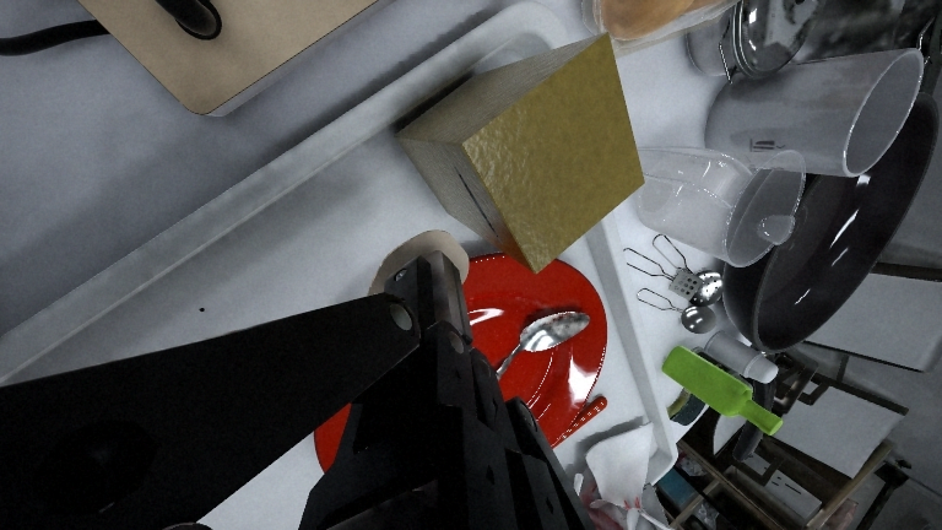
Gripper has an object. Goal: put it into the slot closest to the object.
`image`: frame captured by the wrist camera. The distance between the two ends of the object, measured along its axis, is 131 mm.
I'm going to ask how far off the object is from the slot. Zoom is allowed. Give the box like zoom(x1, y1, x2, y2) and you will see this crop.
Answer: zoom(380, 120, 540, 280)
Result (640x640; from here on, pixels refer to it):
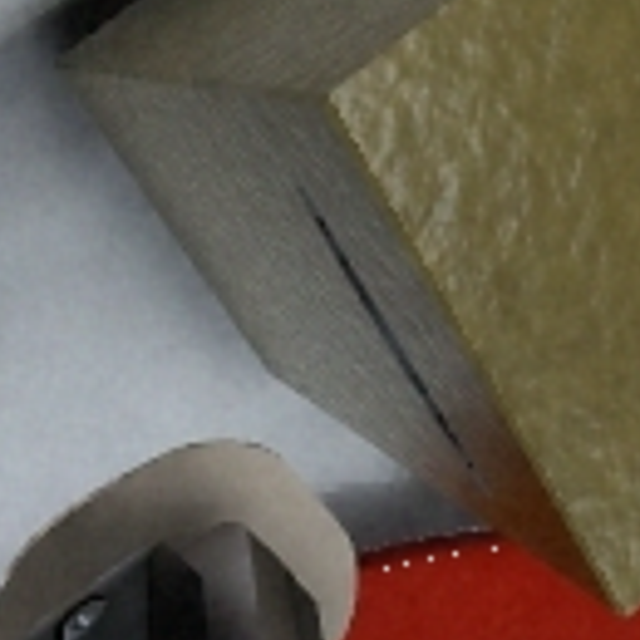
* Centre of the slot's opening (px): (397, 351)
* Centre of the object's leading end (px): (314, 496)
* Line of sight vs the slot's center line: 77 degrees
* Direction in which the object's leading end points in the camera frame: [0.72, -0.69, 0.09]
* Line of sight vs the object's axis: 84 degrees
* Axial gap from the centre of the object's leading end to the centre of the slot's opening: 16 mm
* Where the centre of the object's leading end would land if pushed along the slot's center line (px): (448, 388)

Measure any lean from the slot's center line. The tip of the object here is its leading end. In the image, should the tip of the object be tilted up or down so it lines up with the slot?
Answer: down

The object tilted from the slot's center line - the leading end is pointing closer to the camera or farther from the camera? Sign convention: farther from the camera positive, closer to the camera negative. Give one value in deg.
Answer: 0

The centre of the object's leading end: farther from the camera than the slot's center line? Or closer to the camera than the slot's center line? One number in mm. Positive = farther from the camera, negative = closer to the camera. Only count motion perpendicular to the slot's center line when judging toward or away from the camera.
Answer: -7

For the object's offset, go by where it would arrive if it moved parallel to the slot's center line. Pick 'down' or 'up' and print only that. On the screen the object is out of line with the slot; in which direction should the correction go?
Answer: up
